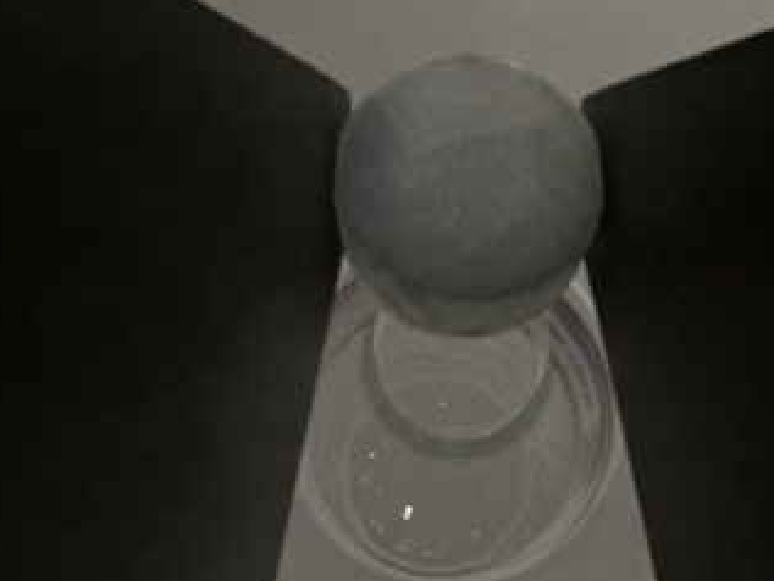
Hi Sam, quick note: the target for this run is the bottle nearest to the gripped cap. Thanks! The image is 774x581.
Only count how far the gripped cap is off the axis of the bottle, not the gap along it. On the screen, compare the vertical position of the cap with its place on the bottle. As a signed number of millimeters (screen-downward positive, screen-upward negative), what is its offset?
-8 mm

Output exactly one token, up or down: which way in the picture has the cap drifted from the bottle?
up

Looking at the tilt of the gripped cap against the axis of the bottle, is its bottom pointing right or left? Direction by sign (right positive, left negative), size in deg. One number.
+1

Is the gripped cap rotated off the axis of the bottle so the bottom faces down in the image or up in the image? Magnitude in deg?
up, 1°

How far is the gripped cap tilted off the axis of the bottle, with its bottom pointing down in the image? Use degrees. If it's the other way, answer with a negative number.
-1
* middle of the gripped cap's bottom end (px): x=463, y=218
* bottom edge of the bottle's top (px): x=458, y=460
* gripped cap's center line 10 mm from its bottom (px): x=466, y=185
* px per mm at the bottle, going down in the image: 6.6
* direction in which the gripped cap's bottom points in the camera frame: [-0.01, 0.40, 0.92]
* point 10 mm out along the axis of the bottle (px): x=460, y=342
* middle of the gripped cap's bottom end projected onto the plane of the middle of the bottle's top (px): x=451, y=307
